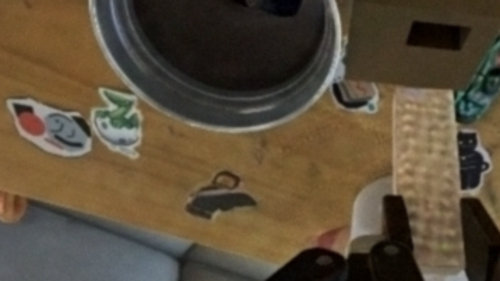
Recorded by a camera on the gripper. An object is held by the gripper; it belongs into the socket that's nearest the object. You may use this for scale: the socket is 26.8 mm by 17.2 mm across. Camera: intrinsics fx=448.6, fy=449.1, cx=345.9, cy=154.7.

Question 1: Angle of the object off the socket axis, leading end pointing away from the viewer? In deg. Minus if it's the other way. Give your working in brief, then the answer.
Leading end at (421, 97)
50 mm back along its center line: (426, 206)
If it were straight, that would be at (421, 207)
The difference has a component of 1.0 px toward the viewer
At about 0.83 px/mm, that's 1.0 / 0.83 = 1.2 mm
Its rear end leans asin(1.2 / 50) = 1° that way, so its leading end points away from the viewer
So: 1
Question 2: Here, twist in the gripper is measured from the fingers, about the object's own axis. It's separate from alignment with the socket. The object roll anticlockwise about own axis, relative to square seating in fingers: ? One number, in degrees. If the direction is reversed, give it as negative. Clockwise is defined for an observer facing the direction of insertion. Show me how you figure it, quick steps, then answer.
Across its leading end, its midline runs from (393, 97) to (449, 98)
Square in the fingers, that would run from (393, 96) to (449, 99)
So it's rolled about 1° anticlockwise
So: 1
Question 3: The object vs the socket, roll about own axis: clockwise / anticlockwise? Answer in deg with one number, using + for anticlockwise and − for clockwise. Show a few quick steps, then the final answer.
Across its leading end, its midline runs from (393, 97) to (449, 98)
Matched to the socket, that would run from (394, 95) to (449, 100)
So it's rolled about 5° anticlockwise
So: 5
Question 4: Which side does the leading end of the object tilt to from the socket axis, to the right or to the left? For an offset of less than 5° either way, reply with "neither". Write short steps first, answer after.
Leading end at (421, 97)
50 mm back along its center line: (426, 206)
If it were straight, that would be at (421, 207)
The difference has a component of 5.4 px to the right
At about 2.61 px/mm, that's 5.4 / 2.61 = 2.1 mm
Its rear end leans asin(2.1 / 50) = 2° that way, so its leading end points to the left
So: neither
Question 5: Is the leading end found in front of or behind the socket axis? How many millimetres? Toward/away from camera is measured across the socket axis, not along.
0.5 mm behind
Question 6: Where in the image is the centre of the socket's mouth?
(437, 36)
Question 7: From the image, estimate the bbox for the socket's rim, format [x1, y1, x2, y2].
[405, 20, 472, 51]
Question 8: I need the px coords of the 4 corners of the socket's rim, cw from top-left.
(412, 20), (472, 27), (460, 51), (405, 45)
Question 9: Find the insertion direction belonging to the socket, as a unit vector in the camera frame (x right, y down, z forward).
[0.07, -0.91, 0.42]
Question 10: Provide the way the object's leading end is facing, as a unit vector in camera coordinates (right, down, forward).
[0.04, -0.89, 0.45]
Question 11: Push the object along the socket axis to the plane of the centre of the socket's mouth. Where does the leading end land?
(422, 38)
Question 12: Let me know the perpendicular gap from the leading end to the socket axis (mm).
7.1
